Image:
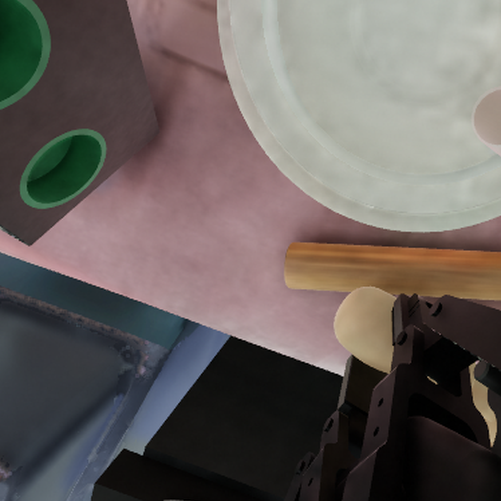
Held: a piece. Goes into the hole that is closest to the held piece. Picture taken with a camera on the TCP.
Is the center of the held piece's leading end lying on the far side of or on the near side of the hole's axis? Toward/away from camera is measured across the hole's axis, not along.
far side
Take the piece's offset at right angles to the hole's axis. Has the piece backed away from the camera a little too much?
Yes
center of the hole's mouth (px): [67, 169]
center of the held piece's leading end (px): [342, 304]
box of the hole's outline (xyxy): [27, 134, 101, 203]
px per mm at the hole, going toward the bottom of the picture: 2.5
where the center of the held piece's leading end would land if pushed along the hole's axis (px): [93, 145]
